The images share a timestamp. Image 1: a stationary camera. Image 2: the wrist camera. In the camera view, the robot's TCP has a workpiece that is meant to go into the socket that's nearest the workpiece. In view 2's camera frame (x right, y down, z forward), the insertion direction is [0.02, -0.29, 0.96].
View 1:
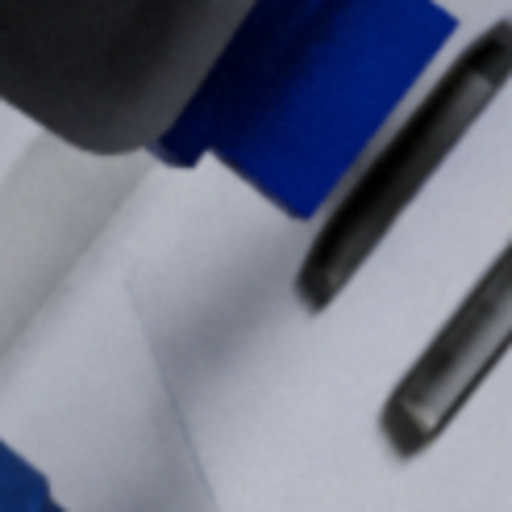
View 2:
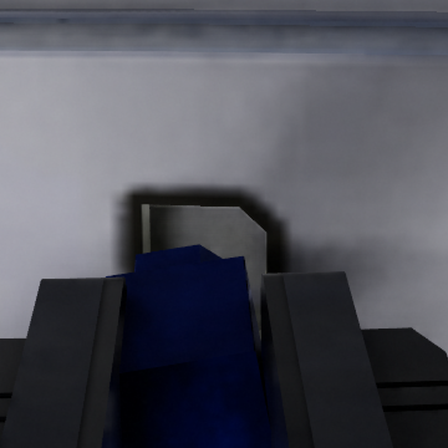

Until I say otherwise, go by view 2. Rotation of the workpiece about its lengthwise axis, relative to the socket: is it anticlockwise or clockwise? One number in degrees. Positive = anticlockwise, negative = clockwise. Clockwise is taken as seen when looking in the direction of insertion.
9
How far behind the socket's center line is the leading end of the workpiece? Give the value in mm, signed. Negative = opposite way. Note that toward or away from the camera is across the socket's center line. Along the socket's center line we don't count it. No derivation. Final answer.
0.6
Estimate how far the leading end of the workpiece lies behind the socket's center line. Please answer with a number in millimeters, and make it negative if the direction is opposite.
0.6
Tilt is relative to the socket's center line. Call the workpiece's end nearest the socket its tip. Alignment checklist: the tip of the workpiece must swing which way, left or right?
right
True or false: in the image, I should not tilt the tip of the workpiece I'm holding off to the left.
True
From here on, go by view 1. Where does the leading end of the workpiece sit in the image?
(373, 122)
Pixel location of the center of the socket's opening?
(408, 160)
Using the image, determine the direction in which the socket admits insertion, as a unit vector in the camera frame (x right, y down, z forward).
[0.78, 0.60, 0.19]
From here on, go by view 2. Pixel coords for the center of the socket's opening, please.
(204, 307)
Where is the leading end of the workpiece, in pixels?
(194, 330)
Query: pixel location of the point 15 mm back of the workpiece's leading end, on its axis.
(198, 414)
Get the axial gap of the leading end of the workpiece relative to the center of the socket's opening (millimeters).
3.7 mm
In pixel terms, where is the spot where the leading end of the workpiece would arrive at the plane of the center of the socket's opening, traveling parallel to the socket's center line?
(196, 312)
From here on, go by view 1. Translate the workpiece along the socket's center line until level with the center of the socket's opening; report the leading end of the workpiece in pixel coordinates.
(415, 156)
